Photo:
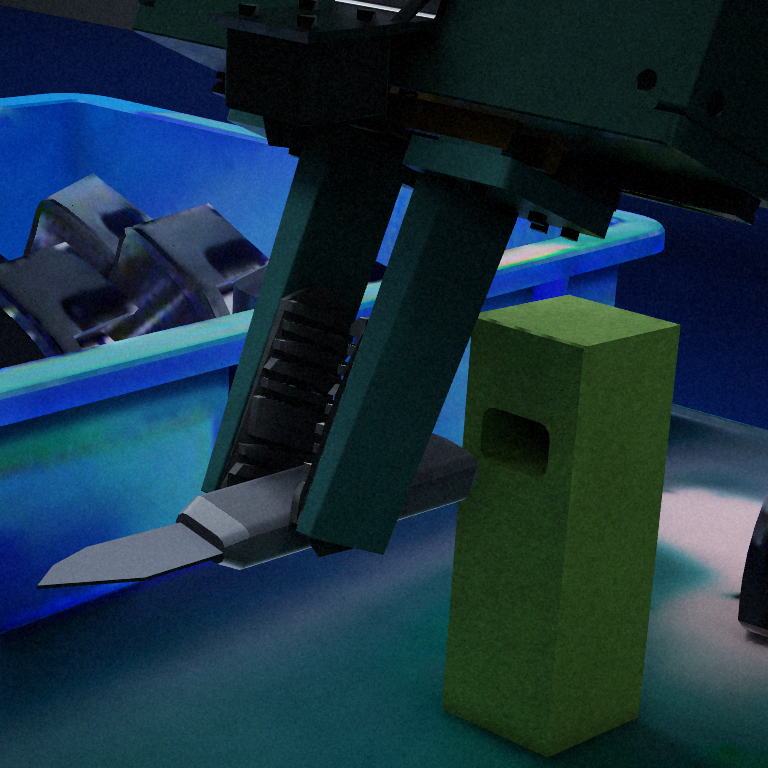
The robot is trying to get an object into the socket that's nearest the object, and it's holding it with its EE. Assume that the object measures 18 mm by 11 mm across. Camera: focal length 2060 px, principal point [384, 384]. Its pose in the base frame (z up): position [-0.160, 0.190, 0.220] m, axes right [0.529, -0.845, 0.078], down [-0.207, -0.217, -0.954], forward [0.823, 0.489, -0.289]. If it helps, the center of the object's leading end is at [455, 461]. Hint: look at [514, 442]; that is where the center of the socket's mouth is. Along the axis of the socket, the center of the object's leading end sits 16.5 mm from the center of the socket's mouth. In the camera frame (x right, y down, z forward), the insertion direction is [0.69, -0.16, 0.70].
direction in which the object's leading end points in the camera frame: [0.69, -0.17, 0.70]
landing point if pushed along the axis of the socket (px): [503, 448]
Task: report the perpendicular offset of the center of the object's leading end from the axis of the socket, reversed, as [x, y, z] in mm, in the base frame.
[-0.7, -3.1, 2.3]
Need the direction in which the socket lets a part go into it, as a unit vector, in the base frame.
[0.98, -0.21, 0.00]
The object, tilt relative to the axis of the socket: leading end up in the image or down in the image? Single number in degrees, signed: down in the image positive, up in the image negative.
-1
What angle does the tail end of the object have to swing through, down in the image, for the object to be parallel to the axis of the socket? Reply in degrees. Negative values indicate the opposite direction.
-1
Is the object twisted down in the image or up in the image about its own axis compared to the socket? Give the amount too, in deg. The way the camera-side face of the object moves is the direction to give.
down, 11 deg
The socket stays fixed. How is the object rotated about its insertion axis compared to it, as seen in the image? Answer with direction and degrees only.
clockwise 11 degrees
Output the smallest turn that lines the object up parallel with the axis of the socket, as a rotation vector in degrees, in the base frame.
[0, 1, 0]
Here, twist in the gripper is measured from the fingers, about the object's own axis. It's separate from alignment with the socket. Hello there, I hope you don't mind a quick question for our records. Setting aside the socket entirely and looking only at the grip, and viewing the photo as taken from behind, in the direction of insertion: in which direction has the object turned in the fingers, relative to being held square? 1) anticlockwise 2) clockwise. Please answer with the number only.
2
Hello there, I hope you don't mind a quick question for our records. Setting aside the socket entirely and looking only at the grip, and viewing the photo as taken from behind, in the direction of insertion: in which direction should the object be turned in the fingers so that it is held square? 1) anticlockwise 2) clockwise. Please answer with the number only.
1
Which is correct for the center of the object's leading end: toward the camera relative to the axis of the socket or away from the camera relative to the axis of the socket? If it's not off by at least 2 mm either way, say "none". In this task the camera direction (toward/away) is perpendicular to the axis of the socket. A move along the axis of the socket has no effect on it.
away
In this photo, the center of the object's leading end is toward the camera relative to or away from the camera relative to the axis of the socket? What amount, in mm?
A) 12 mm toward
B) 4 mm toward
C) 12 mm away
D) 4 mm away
D
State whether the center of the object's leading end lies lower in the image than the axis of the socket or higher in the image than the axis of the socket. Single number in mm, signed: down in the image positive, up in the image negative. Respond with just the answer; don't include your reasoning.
1
